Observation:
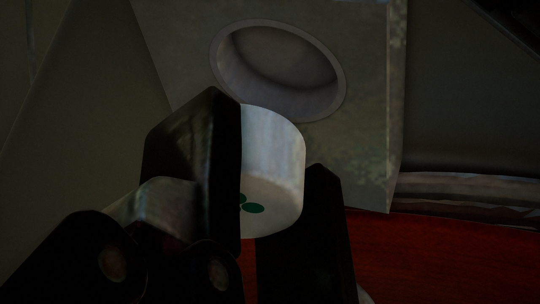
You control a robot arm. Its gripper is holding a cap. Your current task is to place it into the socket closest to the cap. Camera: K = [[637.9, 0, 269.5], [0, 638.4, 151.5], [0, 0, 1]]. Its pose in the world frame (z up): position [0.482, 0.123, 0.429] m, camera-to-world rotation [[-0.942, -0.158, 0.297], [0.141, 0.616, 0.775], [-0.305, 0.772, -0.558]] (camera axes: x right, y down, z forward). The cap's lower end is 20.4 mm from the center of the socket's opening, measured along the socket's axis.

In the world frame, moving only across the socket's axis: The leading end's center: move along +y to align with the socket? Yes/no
No

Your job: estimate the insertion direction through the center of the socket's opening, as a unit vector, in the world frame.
[0.00, 0.00, -1.00]

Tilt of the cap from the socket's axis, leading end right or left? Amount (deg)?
Left, 14 degrees

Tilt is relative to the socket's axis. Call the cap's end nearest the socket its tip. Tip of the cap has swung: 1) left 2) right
1

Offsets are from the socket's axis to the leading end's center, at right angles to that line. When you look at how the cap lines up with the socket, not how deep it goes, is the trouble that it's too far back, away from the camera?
Yes

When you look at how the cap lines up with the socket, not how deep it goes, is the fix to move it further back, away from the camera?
No

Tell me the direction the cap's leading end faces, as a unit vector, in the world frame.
[0.24, -0.04, -0.97]

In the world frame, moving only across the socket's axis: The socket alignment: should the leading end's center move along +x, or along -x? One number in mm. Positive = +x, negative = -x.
-2.5

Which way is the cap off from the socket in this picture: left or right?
left

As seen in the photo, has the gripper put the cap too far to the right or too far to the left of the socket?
It has put it too far to the left.

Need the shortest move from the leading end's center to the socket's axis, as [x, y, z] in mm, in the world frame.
[-2.5, -2.0, 0.0]
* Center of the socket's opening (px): [276, 75]
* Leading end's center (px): [240, 142]
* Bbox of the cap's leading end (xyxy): [175, 100, 305, 178]
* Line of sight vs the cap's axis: 54 degrees
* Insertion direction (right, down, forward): [0.31, -0.77, 0.56]
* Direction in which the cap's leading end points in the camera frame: [0.06, -0.81, 0.58]
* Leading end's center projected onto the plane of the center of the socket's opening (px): [267, 79]
